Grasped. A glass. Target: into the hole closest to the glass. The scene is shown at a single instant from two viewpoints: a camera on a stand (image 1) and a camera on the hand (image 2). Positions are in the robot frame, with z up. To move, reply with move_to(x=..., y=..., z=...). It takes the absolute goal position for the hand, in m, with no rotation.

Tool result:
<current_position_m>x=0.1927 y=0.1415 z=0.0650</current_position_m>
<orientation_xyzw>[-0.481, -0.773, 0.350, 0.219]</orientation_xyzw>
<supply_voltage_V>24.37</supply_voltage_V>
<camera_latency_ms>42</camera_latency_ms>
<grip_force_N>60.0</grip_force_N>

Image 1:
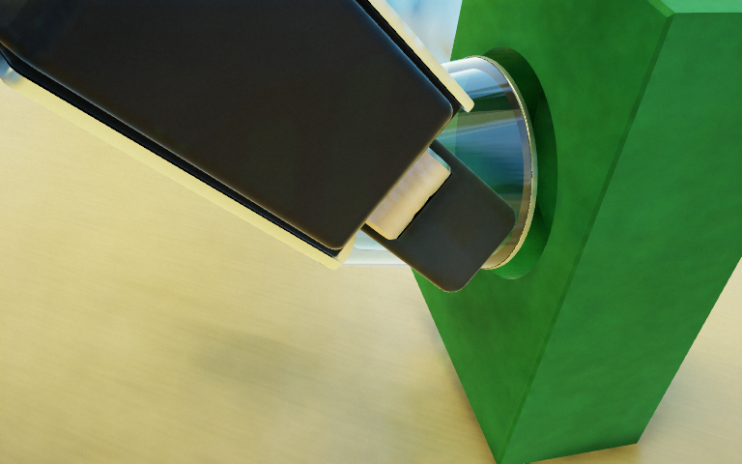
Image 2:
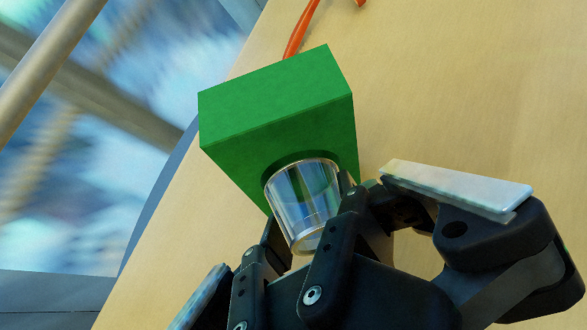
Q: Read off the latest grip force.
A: 60.0 N
